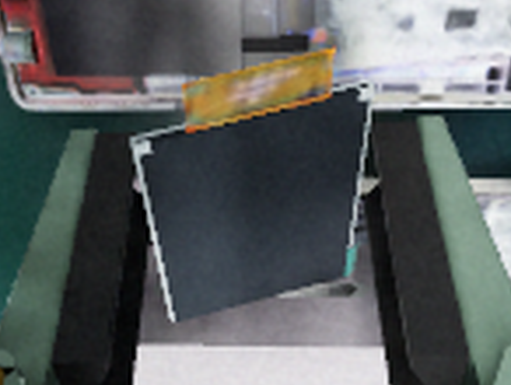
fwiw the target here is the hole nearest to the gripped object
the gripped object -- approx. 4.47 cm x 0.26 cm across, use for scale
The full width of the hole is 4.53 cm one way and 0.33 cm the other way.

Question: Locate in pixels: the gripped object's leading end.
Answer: (263, 296)
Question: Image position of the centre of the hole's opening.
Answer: (260, 289)
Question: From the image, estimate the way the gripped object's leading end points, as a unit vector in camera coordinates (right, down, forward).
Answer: [0.08, 0.55, 0.83]
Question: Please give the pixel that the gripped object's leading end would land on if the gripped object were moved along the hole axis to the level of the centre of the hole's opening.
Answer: (263, 299)
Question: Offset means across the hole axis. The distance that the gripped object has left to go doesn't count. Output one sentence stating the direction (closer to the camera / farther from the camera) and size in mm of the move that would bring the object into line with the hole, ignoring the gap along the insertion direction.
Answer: Move it 2.5 mm farther from the camera.
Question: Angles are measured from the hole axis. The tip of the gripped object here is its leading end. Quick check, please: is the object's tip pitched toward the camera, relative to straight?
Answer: Yes
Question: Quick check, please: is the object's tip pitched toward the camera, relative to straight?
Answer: Yes
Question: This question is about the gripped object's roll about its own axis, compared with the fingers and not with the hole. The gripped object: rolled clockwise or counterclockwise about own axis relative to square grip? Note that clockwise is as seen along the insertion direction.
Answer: Counterclockwise
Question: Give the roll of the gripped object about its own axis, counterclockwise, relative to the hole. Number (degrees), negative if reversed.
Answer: 18
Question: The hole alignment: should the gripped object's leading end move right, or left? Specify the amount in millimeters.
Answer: Left, 0.6 mm
